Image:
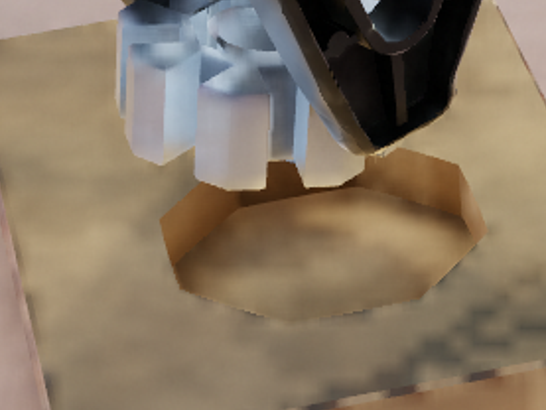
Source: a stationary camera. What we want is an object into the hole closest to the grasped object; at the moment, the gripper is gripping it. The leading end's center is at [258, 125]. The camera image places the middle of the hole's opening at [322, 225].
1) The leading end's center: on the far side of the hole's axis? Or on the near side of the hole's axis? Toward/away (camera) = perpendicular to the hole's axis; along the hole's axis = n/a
Far side
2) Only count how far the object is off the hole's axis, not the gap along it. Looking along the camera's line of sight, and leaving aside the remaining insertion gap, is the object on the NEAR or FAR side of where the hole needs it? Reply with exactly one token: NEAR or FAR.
FAR
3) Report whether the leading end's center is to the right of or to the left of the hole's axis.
Left
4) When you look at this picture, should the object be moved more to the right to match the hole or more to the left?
right
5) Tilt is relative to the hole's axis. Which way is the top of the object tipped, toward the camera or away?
away
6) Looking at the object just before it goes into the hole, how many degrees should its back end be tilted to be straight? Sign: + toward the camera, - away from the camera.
+4°
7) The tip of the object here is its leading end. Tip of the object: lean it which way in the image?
Right
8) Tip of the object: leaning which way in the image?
Left
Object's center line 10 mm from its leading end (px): [263, 45]
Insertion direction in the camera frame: [0.07, 0.80, 0.60]
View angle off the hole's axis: 56°
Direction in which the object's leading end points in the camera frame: [-0.08, 0.85, 0.53]
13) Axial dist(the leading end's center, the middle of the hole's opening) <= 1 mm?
No
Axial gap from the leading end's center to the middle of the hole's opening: 10.4 mm
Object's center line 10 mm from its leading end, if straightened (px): [249, 48]
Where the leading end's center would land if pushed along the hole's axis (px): [267, 203]
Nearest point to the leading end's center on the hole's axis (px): [313, 147]
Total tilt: 10°
